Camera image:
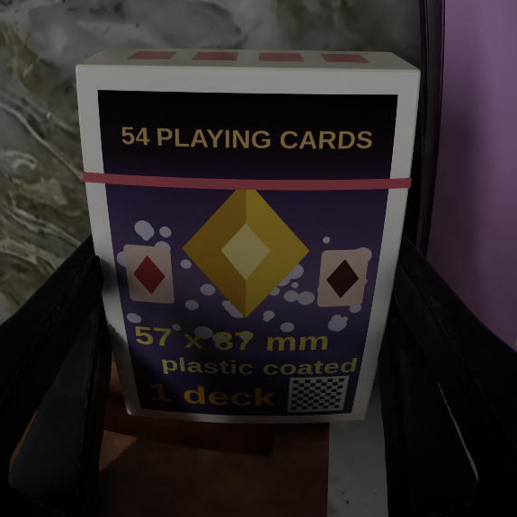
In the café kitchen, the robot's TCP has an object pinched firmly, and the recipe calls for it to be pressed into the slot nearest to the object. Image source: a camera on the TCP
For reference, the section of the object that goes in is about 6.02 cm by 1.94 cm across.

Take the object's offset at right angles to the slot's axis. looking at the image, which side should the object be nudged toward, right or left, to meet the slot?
left

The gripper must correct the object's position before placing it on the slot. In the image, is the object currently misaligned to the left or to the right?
To the right

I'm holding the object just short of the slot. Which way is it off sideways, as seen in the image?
Right.

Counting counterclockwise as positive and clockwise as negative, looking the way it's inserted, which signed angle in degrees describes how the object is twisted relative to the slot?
6°

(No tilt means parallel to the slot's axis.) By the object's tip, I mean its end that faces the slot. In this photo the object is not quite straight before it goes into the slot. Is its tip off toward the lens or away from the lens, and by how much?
Toward the lens, 5°

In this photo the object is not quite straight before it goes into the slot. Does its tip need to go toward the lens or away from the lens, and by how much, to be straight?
Away from the lens, 5°

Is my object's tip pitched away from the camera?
No.

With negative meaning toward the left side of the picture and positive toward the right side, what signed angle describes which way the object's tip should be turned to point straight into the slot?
+2°

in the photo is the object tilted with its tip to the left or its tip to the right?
left
